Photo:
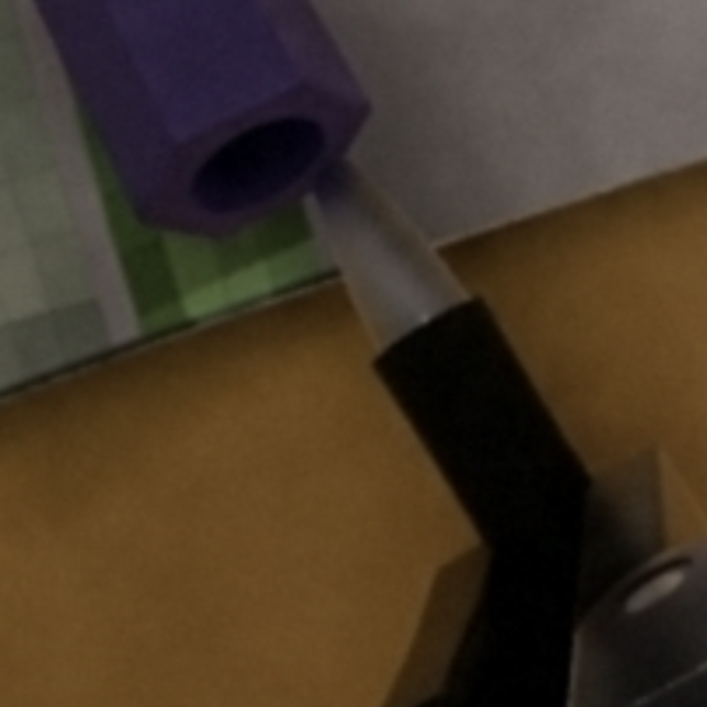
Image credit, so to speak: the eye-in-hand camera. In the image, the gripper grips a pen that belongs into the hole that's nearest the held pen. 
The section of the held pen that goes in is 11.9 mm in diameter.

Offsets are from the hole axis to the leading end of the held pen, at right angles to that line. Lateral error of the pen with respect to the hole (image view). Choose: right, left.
Right

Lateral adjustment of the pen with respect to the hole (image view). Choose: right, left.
Left

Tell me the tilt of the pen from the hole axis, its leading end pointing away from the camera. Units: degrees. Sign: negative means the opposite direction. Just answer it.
-14

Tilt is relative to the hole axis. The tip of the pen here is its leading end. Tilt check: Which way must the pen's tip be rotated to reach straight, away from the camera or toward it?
The tip must be rotated 14° away from the camera.

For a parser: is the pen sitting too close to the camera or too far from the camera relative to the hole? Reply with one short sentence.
It is too far from the camera.

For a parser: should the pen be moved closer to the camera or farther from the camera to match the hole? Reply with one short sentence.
It should be moved closer to the camera.
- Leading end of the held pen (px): (328, 168)
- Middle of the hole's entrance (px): (257, 166)
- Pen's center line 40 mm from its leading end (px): (563, 552)
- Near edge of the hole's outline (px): (238, 135)
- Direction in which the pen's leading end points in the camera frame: [-0.52, -0.85, -0.05]
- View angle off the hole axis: 62°
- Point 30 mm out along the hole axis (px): (420, 461)
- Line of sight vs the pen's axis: 77°
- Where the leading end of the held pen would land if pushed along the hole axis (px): (322, 156)
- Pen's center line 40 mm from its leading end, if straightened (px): (552, 557)
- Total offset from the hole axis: 7.0 mm
